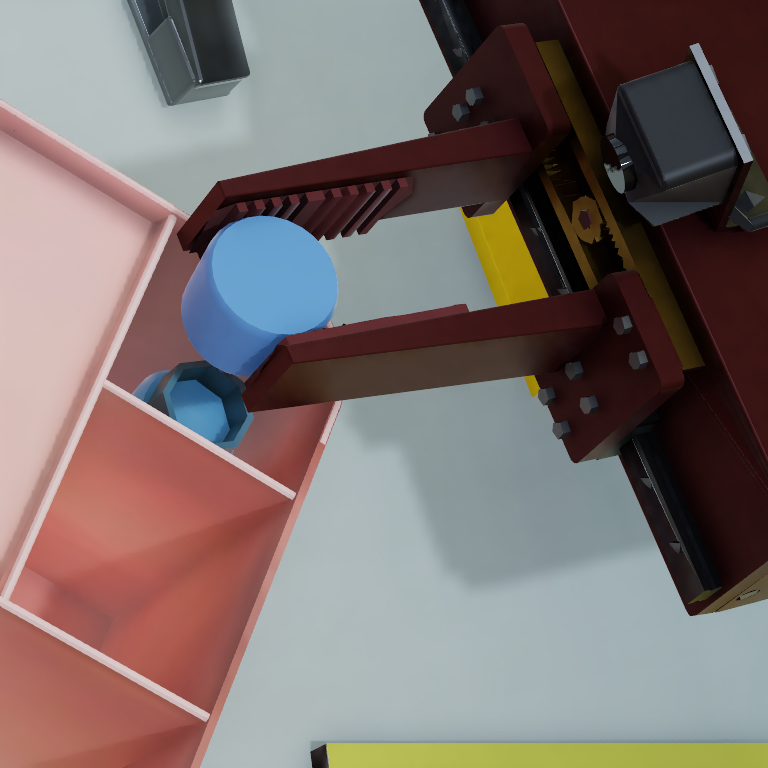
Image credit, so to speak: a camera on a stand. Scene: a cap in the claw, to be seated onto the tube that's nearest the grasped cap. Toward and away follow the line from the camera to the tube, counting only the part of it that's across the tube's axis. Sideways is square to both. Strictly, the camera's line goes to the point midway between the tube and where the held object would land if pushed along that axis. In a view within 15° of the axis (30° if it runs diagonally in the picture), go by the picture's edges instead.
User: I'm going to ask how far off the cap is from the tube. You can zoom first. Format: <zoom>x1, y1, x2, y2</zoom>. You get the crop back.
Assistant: <zoom>10, 240, 320, 550</zoom>
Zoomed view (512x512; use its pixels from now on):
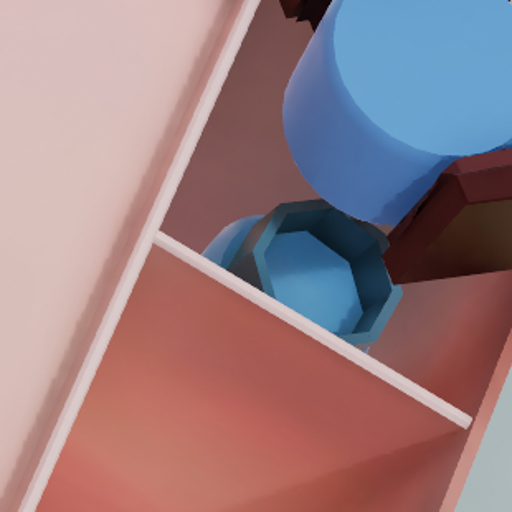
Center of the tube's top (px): [328, 272]
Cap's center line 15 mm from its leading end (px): [420, 80]
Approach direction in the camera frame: [-0.48, 0.34, 0.81]
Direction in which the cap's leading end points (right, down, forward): [-0.37, 0.43, 0.82]
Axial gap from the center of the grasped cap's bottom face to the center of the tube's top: 22 mm
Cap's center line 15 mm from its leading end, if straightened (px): [434, 91]
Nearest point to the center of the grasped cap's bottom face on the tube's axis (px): [409, 209]
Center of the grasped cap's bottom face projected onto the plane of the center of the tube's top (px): [299, 201]
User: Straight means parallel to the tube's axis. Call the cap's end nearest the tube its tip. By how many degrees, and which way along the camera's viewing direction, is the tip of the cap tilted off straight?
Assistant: 2° away from the camera
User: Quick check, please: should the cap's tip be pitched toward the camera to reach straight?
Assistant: Yes
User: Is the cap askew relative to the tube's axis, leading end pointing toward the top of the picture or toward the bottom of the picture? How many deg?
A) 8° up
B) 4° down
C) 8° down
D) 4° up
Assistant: C
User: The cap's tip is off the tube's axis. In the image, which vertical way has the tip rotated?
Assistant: Down
